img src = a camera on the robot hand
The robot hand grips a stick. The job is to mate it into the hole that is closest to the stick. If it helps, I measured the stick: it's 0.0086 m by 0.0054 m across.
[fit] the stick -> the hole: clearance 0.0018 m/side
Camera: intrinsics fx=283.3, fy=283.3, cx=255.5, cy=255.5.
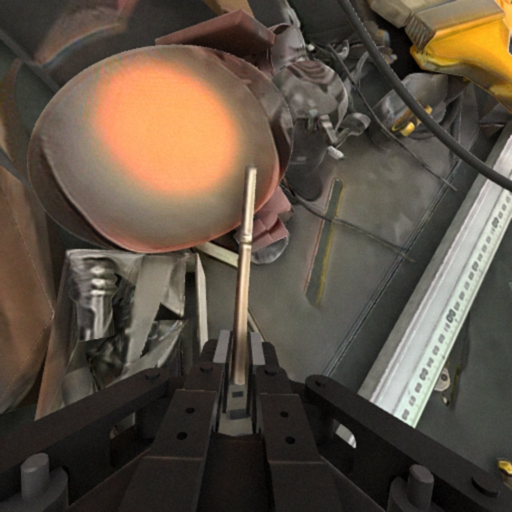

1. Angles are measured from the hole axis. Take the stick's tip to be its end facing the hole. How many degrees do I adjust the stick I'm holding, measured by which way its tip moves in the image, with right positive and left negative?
7°

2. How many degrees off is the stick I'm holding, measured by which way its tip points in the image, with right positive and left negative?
-7°

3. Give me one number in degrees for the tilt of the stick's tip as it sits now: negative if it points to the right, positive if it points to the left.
+7°

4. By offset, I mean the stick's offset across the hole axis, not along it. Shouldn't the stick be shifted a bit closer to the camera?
Yes

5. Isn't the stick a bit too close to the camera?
No

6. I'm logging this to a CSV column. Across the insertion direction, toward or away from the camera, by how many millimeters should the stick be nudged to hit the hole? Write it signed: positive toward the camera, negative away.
1.8
